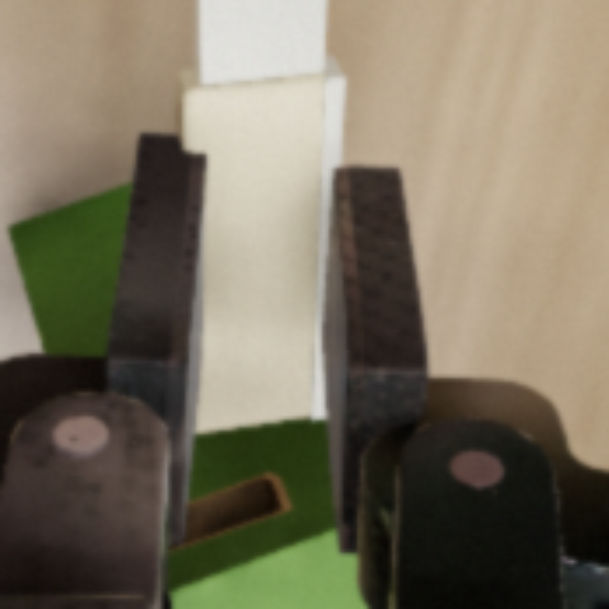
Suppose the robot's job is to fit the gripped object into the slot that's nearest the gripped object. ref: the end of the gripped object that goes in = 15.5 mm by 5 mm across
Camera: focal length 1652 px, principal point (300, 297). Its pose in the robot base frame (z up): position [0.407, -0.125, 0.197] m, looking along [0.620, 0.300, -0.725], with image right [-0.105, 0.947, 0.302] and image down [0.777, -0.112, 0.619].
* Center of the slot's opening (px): (212, 516)

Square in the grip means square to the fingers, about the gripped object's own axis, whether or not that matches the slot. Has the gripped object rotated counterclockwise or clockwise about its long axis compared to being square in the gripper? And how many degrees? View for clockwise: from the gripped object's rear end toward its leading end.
Counterclockwise, 14 deg
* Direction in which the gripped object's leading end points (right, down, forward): [-0.02, 0.78, 0.62]

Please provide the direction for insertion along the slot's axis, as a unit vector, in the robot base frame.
[0.95, 0.31, 0.00]
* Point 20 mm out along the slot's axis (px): (171, 405)

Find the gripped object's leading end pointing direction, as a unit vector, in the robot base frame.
[1.00, 0.08, 0.03]

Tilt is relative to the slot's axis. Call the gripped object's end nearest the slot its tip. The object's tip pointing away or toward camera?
toward

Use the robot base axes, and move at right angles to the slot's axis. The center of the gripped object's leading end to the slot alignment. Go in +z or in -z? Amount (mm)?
-z, 4.3 mm

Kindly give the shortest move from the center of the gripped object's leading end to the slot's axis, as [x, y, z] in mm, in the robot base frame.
[2.5, -7.9, -4.3]

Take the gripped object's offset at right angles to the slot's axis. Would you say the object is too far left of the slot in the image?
No

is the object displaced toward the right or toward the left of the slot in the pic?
toward the right
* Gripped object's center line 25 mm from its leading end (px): (257, 232)

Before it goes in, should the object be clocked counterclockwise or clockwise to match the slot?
counterclockwise

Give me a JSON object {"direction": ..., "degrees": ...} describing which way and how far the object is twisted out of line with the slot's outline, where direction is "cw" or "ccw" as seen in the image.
{"direction": "cw", "degrees": 3}
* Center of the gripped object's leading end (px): (255, 415)
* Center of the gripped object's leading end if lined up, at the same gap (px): (174, 415)

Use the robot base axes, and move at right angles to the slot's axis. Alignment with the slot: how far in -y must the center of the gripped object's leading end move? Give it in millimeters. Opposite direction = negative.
+7.9

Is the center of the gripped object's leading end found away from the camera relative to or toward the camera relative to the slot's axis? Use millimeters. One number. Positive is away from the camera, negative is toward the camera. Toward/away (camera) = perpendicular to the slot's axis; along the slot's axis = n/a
-4.1

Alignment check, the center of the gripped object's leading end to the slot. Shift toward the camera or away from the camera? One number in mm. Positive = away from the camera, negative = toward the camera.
+4.1
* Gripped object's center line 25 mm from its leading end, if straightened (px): (203, 251)
